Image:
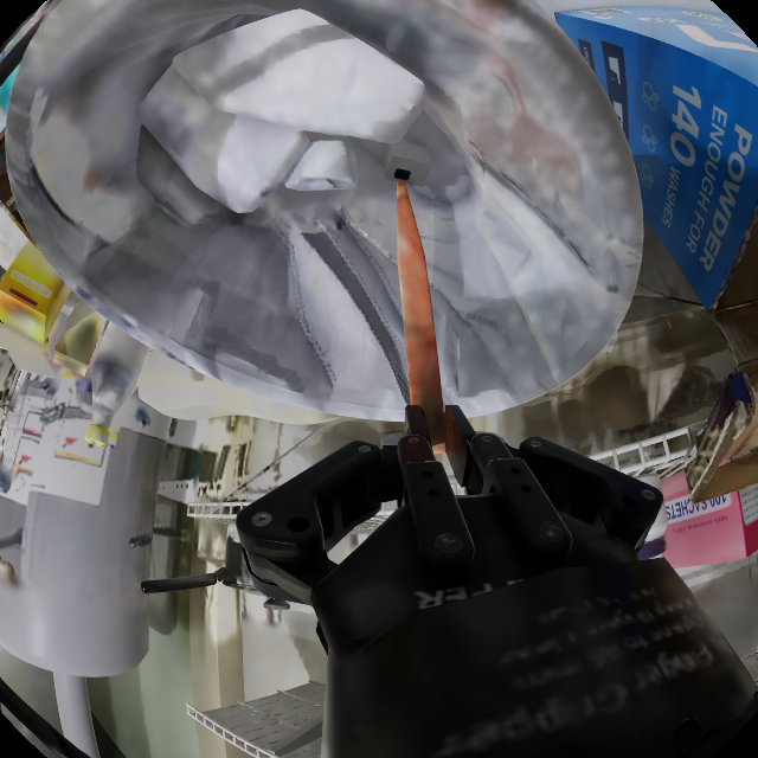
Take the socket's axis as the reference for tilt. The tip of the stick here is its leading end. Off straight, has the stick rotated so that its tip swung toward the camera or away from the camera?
Toward the camera
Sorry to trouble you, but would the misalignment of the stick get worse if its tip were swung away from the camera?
No
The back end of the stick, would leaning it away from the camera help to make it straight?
No
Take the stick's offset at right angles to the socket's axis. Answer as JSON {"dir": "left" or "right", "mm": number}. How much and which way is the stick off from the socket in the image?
{"dir": "left", "mm": 2.4}
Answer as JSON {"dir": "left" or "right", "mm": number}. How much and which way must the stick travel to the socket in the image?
{"dir": "right", "mm": 2.4}
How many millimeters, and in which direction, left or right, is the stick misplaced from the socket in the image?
2.4 mm, left
